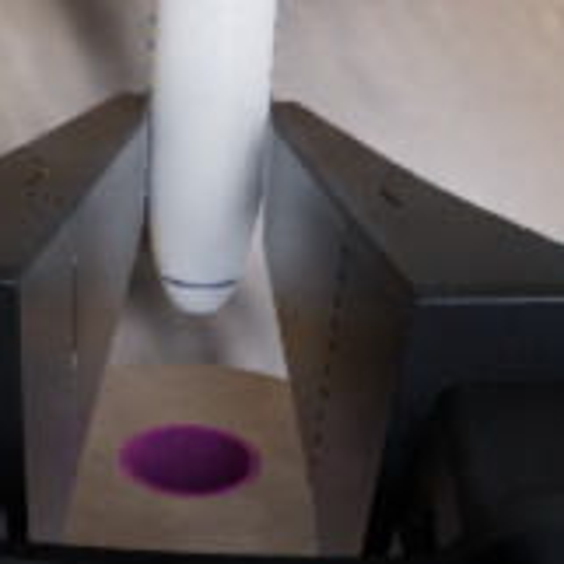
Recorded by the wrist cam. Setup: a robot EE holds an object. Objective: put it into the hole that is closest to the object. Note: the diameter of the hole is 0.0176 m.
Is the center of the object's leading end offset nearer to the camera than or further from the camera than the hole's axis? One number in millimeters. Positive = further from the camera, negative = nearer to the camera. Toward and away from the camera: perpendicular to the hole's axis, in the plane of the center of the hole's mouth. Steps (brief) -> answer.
Leading end at [196, 313], hole at [189, 459]
Gap along the axis ≈ 25.8 mm
Pushed straight in, it lands at [186, 469]
Its miss has a component of 10.5 px nearer to the camera
Scale that way ≈ 3.72 px/mm
Offset = 10.5 / 3.72 = 2.8 mm
Final answer: -2.8

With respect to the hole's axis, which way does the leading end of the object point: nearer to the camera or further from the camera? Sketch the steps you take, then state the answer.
If it were straight, the object would be seen about 63° from end-on
It's seen about 66° from end-on
Its tail end leans 66 - 63 = 3° further from the camera, so its leading end points nearer to the camera
Final answer: Nearer

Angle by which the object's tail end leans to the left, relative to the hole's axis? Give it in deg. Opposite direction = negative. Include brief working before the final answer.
Leading end at [196, 313]
30 mm back along its center line: [206, 101]
If it were straight, that would be at [208, 105]
The difference has a component of 2.6 px to the left
At about 7.83 px/mm, that's 2.6 / 7.83 = 0.3 mm
Its tail end leans asin(0.3 / 30) = 1° that way, so its leading end points to the right
Final answer: 1
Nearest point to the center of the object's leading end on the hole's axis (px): [199, 304]
